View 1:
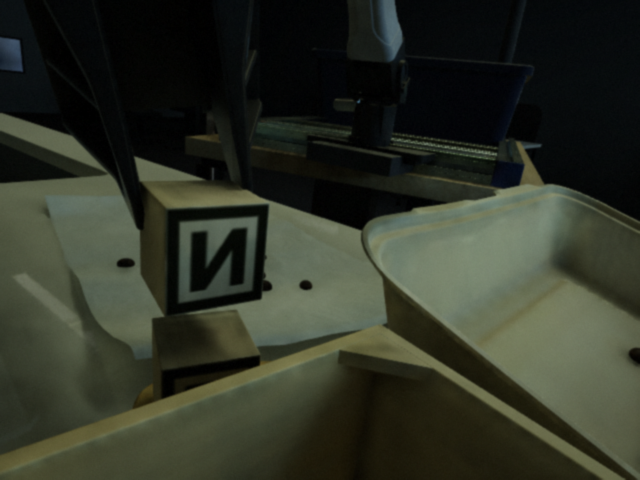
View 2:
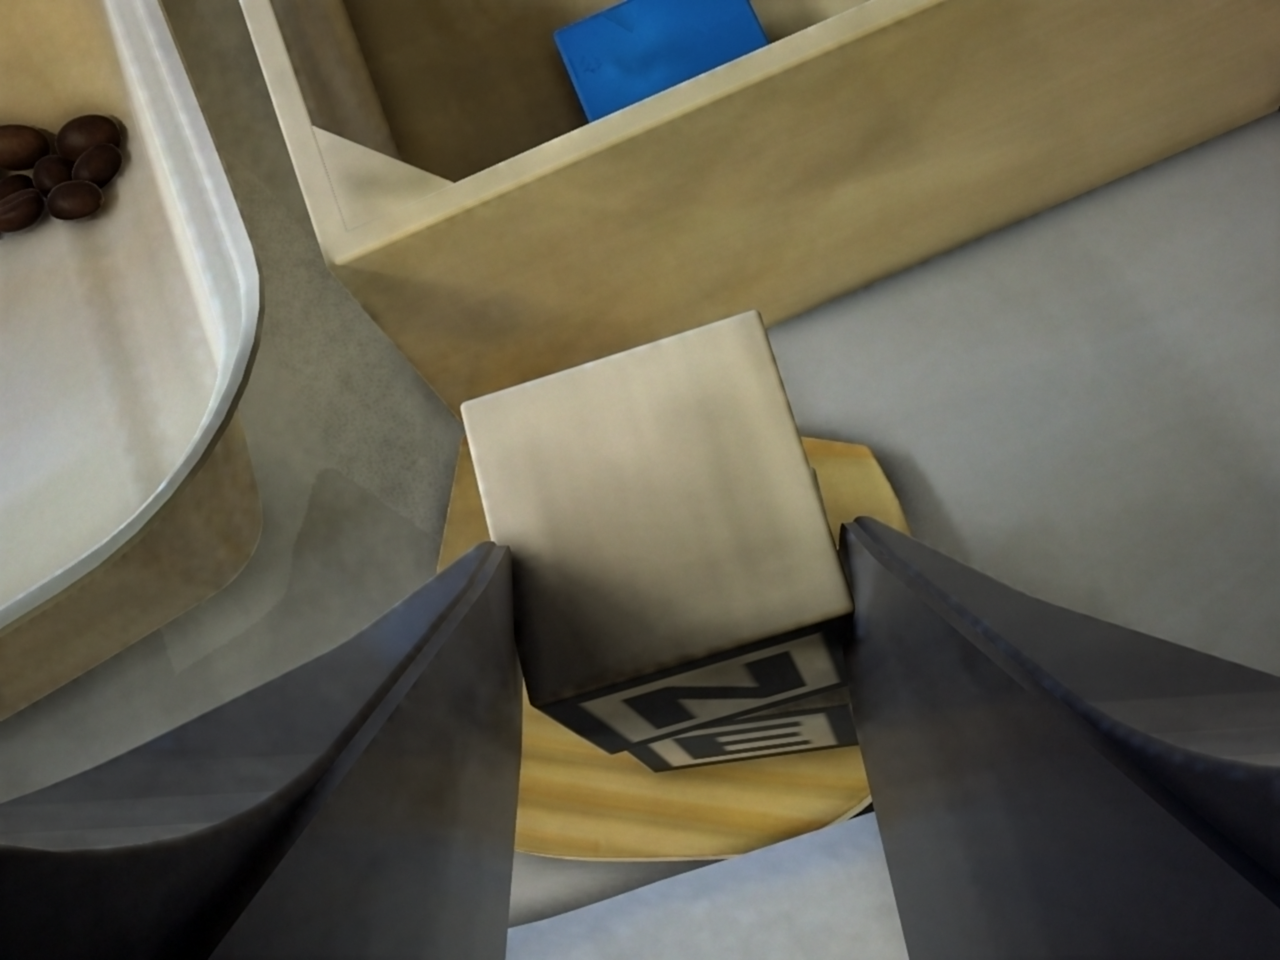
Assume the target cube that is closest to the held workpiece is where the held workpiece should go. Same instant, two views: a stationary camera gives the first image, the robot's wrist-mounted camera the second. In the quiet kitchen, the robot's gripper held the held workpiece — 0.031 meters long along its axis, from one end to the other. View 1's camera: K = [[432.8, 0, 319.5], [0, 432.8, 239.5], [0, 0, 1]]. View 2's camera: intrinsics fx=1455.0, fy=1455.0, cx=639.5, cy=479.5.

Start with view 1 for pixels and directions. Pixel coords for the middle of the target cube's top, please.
(204, 334)
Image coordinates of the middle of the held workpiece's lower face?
(199, 287)
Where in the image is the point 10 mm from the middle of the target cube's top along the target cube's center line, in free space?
(205, 306)
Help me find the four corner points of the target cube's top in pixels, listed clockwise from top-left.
(151, 317), (237, 308), (261, 353), (160, 369)
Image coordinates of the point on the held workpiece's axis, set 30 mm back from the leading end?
(201, 193)
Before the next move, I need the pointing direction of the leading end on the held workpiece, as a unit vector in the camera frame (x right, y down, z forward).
[-0.11, 0.94, 0.33]
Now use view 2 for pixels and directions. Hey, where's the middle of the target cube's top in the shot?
(710, 599)
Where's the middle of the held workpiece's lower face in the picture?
(703, 586)
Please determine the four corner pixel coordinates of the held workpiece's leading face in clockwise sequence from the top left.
(544, 501), (793, 423), (875, 678), (608, 758)
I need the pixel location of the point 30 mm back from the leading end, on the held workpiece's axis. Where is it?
(652, 502)
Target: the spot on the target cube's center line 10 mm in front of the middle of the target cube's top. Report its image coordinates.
(696, 577)
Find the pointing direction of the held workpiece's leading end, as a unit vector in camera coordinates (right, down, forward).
[0.19, 0.32, 0.93]
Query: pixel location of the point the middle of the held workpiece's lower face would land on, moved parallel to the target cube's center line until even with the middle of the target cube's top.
(723, 619)
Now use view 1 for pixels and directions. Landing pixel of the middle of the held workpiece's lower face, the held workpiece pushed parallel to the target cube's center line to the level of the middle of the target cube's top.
(198, 330)
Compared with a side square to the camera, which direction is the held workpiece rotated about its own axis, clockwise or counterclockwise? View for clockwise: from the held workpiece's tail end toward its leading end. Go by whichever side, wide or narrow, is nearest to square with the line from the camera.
counterclockwise
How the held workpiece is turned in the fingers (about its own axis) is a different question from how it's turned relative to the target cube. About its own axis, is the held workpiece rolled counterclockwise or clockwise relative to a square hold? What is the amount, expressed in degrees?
counterclockwise, 11 degrees
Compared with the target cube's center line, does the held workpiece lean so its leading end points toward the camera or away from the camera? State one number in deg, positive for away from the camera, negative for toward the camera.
0
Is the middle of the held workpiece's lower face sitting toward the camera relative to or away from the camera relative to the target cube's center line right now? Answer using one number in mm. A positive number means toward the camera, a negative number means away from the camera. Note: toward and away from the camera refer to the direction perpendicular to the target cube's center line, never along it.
-2.4
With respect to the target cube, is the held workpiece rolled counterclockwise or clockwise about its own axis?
counterclockwise
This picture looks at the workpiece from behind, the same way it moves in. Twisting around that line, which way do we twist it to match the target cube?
Clockwise.
